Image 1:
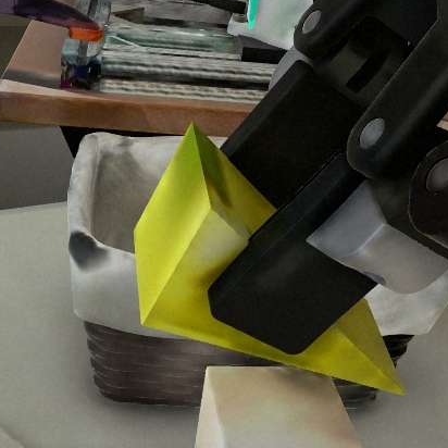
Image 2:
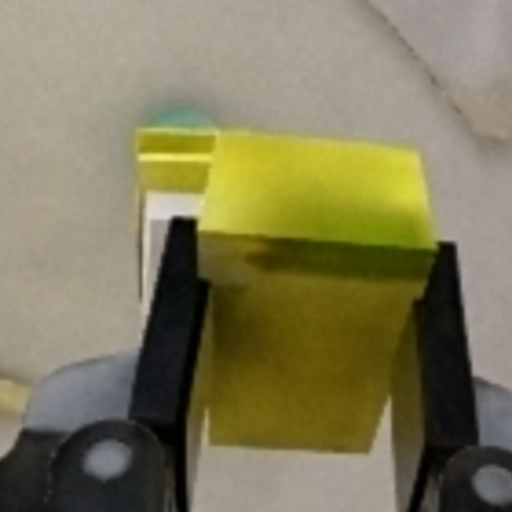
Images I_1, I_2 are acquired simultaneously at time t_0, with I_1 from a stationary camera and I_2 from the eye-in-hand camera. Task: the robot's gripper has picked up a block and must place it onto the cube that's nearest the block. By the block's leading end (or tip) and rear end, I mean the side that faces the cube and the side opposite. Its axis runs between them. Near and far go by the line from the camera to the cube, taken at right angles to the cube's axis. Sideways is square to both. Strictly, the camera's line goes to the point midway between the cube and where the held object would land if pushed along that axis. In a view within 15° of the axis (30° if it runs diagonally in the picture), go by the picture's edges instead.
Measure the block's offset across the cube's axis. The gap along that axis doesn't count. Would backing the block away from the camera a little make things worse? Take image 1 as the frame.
Yes
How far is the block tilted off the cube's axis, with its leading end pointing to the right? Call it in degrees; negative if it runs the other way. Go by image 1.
-20.3
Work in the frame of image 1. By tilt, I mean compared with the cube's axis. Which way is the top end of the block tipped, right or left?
It's tipped right.
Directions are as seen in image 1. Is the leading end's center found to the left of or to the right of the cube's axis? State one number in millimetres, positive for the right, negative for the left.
-6.9
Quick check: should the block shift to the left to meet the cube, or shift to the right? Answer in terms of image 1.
It should shift to the right.
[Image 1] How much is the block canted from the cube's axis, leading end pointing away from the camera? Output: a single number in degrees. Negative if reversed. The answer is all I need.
2.3
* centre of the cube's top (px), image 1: (281, 407)
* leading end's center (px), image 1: (266, 312)
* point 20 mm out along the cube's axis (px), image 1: (297, 329)
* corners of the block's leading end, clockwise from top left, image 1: (133, 230), (364, 301), (403, 396), (141, 325)
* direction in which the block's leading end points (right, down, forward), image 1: [-0.42, 0.75, 0.51]
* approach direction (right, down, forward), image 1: [-0.10, 0.89, 0.45]
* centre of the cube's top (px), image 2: (227, 301)
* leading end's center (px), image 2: (302, 310)
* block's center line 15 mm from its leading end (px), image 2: (301, 366)
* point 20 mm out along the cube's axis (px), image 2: (238, 335)
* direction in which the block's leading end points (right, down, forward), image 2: [-0.04, -0.58, 0.82]
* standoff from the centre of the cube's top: 16.8 mm
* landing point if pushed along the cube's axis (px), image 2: (287, 284)
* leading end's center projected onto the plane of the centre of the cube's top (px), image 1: (255, 375)
